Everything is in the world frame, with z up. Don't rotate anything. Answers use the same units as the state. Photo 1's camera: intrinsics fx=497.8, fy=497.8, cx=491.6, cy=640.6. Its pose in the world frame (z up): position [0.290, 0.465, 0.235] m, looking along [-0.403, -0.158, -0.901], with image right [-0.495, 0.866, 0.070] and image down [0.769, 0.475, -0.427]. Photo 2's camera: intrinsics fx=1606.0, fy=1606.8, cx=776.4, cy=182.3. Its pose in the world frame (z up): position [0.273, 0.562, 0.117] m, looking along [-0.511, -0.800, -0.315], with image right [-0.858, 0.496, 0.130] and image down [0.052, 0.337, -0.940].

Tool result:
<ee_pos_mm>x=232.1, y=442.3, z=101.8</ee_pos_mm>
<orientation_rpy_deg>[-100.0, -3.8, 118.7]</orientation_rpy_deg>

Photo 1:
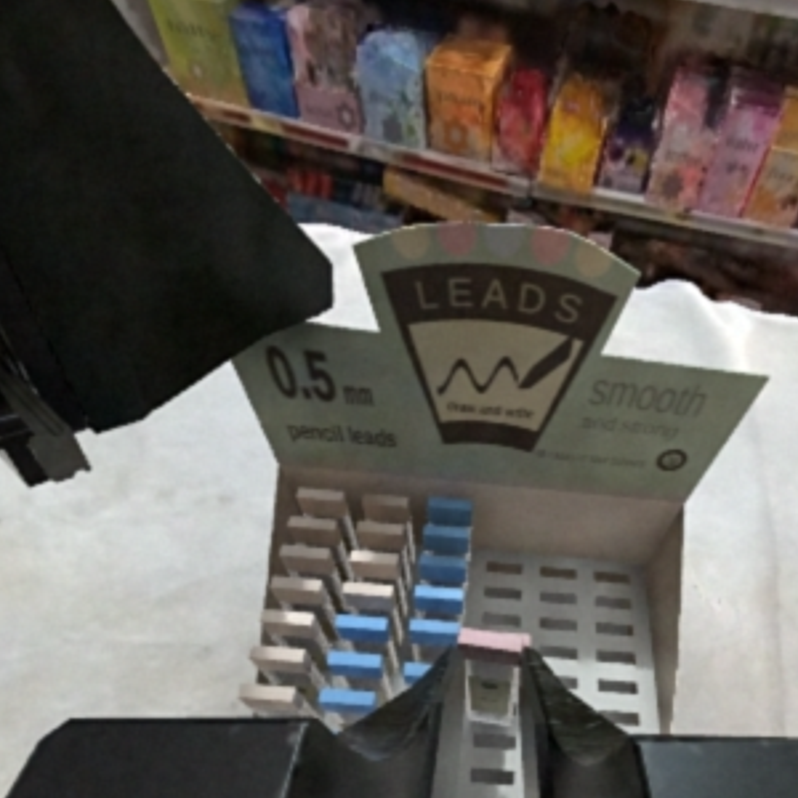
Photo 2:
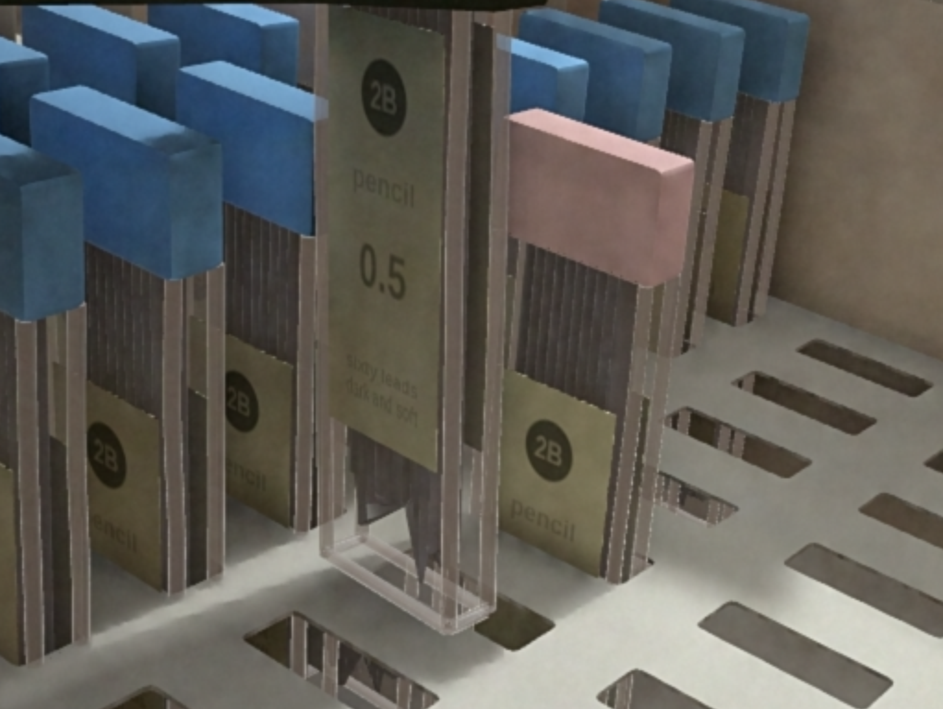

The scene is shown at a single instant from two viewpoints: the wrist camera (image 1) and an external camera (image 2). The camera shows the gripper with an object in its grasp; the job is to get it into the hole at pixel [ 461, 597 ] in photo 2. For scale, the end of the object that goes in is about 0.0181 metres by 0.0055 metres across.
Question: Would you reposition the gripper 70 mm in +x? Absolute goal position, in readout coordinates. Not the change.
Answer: x=302.1, y=442.3, z=101.8
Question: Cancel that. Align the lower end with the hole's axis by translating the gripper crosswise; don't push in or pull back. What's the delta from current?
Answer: x=-5.3, y=0.1, z=0.0
